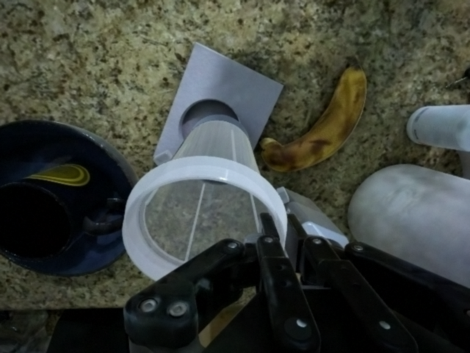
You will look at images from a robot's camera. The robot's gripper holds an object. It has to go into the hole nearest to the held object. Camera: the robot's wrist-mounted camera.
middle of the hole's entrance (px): (210, 131)
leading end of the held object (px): (219, 144)
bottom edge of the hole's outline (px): (210, 162)
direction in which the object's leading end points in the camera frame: [0.00, -0.50, 0.87]
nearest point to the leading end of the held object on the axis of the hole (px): (209, 132)
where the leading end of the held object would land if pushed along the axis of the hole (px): (219, 142)
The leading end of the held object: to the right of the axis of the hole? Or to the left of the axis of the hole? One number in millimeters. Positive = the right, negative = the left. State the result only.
+11.1
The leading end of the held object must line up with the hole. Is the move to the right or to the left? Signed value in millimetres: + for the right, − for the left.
-11.1
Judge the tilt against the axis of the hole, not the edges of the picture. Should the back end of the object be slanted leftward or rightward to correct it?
It should be slanted rightward.
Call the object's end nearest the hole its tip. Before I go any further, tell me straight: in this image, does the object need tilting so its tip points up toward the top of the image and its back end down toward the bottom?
No
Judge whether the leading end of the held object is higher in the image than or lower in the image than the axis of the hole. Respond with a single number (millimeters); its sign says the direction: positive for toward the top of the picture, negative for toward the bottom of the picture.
-13.2
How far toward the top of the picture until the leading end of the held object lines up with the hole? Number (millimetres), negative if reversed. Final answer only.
+13.2
